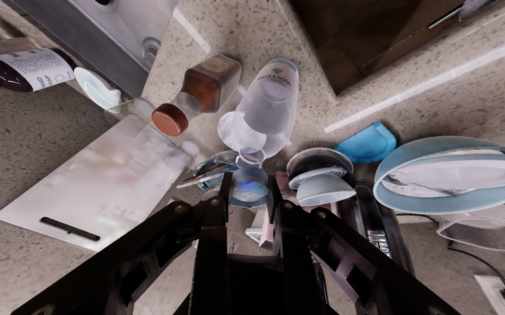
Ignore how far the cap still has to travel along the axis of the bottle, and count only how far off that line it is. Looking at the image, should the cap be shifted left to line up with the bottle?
Yes

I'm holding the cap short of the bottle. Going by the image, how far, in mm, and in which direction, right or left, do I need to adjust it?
6 mm, left

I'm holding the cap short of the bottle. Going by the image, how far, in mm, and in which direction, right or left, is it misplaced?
6 mm, right

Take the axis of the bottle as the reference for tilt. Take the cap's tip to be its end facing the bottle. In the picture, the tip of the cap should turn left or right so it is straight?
right

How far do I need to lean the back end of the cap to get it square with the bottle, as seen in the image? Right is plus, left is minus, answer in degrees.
-13°

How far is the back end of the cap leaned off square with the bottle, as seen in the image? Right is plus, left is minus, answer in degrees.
13°

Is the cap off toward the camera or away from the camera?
toward the camera

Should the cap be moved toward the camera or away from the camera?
away from the camera

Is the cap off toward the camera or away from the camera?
toward the camera

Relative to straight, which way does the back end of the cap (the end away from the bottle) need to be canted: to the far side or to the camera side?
Far side
